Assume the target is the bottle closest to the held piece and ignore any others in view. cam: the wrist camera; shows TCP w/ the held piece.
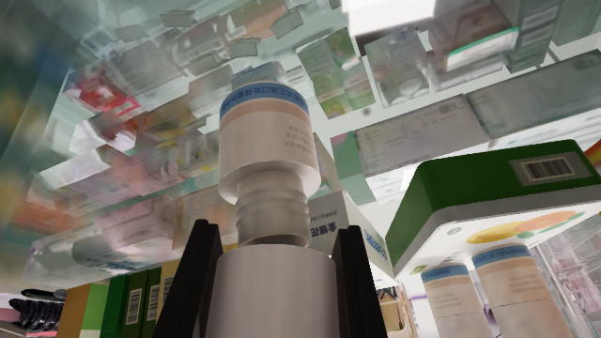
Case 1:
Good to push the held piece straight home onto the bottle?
Not yet. Tilt the held piece's tail end 7.5 degrees right and 3.8 degrees away from the camera, pivoting on its leading end. Then slide it straight on.
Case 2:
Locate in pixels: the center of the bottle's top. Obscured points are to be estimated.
(275, 246)
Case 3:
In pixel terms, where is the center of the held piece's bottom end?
(277, 265)
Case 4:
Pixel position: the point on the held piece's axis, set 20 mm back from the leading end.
(273, 330)
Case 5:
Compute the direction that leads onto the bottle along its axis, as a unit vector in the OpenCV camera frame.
[-0.12, -0.85, 0.52]
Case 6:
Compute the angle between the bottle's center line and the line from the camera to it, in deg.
72.3 degrees
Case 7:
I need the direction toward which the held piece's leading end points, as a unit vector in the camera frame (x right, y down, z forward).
[0.01, -0.82, 0.58]
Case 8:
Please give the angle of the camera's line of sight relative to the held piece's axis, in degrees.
72.0 degrees
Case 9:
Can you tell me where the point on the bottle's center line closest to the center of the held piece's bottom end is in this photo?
(276, 265)
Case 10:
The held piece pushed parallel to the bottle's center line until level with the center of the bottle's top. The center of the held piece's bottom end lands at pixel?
(275, 246)
